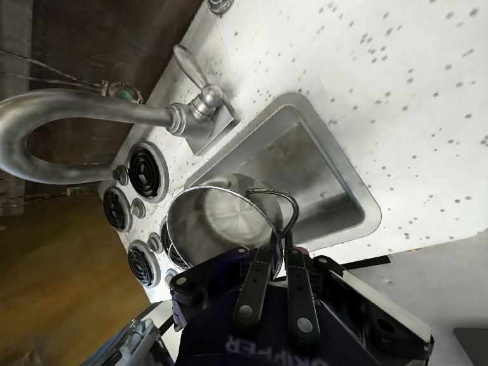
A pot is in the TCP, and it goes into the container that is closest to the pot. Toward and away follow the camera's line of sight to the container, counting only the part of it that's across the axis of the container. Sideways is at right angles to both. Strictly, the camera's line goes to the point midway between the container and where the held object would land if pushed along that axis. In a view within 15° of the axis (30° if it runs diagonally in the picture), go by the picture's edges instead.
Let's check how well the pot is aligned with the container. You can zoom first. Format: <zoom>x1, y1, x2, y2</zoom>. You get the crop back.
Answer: <zoom>140, 60, 440, 360</zoom>
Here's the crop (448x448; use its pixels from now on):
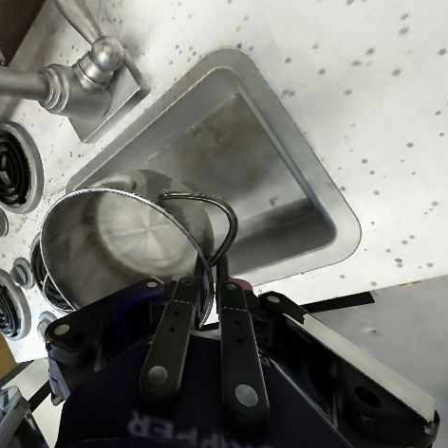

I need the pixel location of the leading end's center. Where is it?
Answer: [149, 228]

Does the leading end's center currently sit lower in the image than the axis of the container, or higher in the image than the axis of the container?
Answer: lower

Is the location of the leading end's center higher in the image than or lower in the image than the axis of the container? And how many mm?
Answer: lower, 3.5 mm

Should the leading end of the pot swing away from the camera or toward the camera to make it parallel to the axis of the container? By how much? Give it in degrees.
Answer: toward, 1 degree

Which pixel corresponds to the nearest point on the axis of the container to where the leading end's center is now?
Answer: [155, 219]

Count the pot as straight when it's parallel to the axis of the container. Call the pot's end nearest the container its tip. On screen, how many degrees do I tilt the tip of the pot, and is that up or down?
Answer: 13°, down

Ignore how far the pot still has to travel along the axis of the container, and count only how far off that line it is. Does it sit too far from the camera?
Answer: Yes.

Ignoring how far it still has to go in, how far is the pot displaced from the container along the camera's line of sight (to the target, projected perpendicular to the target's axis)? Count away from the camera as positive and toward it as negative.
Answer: +11.9 mm

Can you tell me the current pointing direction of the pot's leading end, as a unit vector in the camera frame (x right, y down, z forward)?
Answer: [0.33, -0.36, 0.87]

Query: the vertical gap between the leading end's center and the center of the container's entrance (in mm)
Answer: 28.2 mm

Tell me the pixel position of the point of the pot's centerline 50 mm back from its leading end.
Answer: [124, 264]

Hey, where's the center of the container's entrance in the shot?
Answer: [169, 210]

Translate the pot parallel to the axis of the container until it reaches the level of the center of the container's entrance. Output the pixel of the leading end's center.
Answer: [163, 218]

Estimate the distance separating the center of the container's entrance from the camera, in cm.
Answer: 23.9 cm
